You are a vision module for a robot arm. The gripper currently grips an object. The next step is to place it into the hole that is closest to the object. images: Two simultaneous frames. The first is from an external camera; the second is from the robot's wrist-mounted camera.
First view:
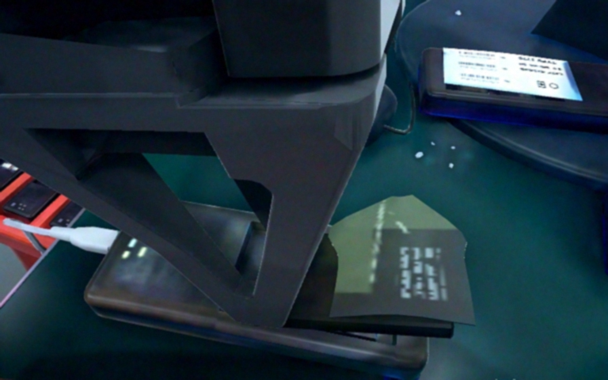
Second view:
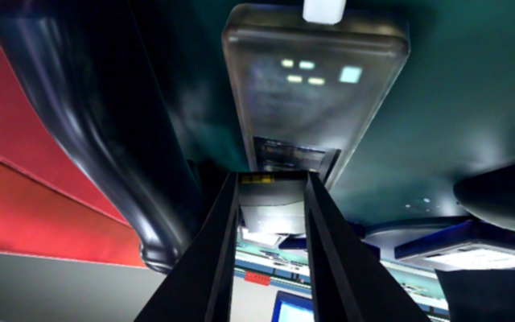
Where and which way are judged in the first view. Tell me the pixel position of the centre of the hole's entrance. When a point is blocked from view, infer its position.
(315, 276)
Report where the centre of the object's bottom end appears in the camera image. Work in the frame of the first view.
(352, 284)
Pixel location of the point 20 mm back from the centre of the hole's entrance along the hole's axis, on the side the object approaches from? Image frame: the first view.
(318, 242)
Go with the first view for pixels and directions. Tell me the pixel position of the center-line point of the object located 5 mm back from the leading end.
(351, 272)
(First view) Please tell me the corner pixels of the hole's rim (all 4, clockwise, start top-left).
(250, 220), (401, 246), (396, 346), (218, 311)
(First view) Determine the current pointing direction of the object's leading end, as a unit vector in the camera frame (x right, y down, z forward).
[0.14, 0.82, 0.56]
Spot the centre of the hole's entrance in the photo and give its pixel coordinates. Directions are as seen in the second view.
(291, 171)
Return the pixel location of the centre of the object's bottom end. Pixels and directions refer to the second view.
(272, 199)
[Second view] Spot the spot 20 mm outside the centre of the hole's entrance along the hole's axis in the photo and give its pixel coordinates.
(285, 209)
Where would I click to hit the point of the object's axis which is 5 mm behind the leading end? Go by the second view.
(272, 208)
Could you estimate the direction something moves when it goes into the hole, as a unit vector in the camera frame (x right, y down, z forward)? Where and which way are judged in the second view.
[0.22, -0.87, 0.43]
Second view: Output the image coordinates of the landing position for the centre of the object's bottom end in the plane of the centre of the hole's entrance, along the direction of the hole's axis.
(277, 178)
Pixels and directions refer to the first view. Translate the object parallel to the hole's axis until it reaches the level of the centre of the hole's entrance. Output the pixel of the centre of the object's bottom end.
(348, 303)
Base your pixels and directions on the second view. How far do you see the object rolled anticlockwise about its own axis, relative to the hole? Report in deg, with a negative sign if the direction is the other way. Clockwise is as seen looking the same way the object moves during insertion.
2
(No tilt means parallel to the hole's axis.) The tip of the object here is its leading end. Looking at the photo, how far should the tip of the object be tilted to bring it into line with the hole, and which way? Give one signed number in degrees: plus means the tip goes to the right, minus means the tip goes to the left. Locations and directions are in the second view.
11°
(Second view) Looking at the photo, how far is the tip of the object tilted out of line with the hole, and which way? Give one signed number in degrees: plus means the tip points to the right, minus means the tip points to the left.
-11°
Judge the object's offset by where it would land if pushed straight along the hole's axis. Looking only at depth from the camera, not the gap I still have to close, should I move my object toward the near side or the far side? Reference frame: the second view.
Toward the near side.
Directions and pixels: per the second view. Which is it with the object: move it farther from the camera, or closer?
Move it closer to the camera, 12 mm.
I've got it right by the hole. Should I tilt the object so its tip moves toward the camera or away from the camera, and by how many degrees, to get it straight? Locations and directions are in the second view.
Tip toward the camera, 12°
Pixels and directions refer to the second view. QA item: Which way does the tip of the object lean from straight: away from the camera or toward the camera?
The tip leans 12° away from the camera.
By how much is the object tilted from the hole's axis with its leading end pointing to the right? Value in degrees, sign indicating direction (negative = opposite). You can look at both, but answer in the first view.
11
